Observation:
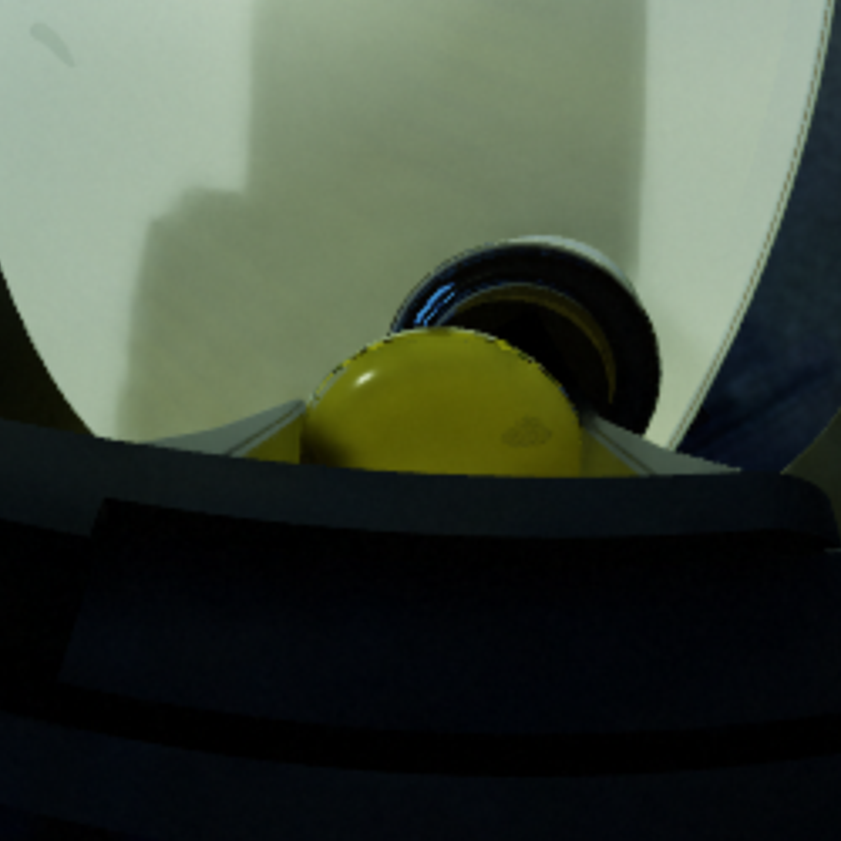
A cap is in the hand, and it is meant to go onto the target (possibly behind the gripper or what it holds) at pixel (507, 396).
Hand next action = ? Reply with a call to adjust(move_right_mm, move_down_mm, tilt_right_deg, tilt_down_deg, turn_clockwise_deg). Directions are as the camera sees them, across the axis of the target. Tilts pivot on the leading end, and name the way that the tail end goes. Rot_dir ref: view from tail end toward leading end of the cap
adjust(9.0, -7.6, -8, 0, 0)
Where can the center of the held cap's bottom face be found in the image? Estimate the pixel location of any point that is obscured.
(440, 455)
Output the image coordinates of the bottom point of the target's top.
(508, 491)
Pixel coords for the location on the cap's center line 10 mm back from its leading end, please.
(439, 469)
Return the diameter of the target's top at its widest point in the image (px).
203 px
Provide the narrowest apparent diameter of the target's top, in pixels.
190 px
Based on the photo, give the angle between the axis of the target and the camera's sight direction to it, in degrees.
10 deg
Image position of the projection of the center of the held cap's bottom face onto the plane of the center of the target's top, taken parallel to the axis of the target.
(450, 441)
